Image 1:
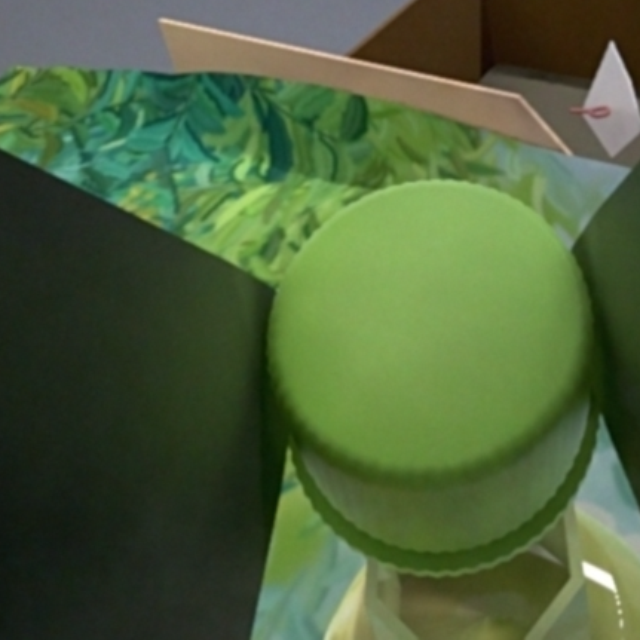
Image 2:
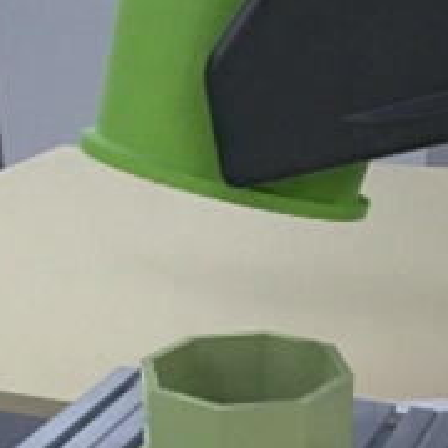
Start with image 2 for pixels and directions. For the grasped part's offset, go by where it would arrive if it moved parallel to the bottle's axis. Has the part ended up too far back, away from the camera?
No
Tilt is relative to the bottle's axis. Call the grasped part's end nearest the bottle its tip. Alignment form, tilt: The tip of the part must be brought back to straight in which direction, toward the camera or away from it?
The tip must be brought back 6° away from the camera.
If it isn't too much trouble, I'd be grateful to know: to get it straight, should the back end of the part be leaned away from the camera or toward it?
Toward
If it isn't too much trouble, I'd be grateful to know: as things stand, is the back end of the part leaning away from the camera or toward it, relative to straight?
Away
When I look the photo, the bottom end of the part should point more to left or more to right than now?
right
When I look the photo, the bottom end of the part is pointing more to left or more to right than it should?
left
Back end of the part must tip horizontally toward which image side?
Left
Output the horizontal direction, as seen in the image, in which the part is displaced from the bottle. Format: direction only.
left
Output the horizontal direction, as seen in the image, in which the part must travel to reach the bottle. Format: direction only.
right
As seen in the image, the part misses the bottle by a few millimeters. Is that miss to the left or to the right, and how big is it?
To the left, 2.6 mm
